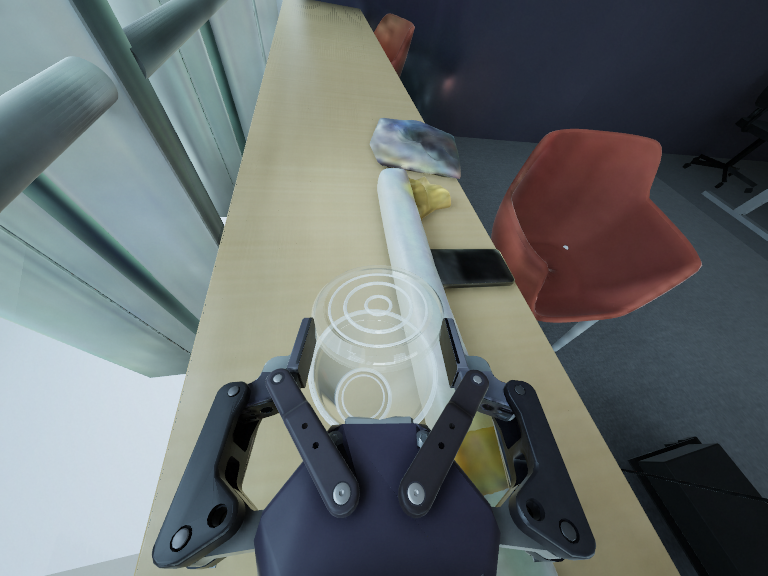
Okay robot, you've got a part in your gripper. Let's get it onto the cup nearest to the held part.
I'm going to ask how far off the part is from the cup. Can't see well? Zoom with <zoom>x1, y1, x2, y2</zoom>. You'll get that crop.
<zoom>210, 210, 520, 520</zoom>
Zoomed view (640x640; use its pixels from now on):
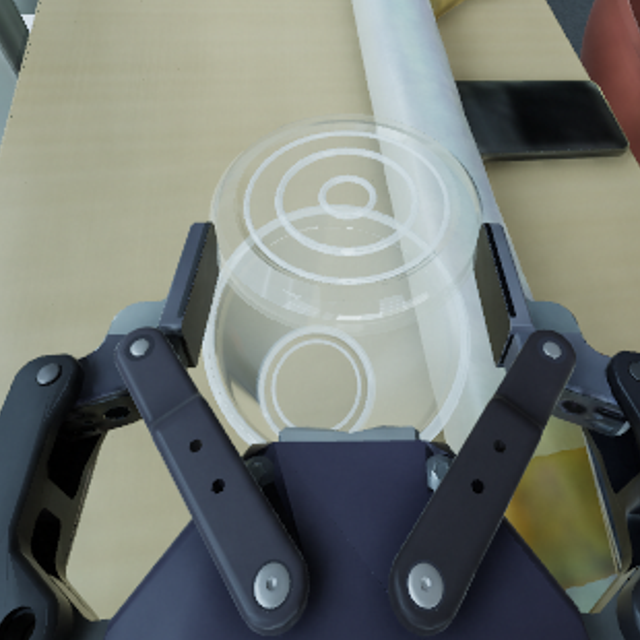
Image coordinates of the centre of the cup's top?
(341, 320)
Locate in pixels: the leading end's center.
(347, 211)
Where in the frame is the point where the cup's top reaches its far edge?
(374, 208)
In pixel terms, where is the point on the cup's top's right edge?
(471, 361)
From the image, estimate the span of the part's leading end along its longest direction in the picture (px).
272 px
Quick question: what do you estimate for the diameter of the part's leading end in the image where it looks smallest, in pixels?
208 px
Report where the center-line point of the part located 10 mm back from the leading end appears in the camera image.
(347, 192)
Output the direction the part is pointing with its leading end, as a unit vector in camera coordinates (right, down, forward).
[-0.02, 0.73, 0.68]
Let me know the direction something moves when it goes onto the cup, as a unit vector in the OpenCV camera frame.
[-0.14, 0.56, 0.82]
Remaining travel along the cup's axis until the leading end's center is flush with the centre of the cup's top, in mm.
14.8 mm
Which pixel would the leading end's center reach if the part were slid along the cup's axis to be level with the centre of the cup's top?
(342, 229)
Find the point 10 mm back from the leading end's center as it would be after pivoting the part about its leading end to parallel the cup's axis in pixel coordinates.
(351, 197)
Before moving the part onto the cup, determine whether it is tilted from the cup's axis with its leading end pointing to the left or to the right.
right
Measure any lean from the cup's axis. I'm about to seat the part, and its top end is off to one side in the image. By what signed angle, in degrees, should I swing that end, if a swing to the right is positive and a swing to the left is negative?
10°
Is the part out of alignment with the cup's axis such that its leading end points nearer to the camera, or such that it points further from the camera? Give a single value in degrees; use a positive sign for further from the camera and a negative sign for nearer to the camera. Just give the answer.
-11
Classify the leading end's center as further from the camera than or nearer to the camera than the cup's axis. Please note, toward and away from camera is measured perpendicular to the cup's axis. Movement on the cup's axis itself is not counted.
further
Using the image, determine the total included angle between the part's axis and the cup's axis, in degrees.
15°
